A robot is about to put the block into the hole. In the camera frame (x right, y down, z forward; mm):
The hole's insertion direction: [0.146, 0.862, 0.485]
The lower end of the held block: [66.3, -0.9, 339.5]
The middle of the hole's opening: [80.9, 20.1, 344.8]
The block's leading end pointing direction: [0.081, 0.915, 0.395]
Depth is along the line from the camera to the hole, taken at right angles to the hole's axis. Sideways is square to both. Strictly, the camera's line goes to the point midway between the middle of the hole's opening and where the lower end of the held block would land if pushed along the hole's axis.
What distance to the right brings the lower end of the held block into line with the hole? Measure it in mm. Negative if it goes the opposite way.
12

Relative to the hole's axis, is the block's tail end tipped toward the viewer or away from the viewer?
Away

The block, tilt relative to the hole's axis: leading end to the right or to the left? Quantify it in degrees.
Left, 3°

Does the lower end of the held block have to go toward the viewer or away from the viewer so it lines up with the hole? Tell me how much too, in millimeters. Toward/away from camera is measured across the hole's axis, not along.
Toward, 4 mm
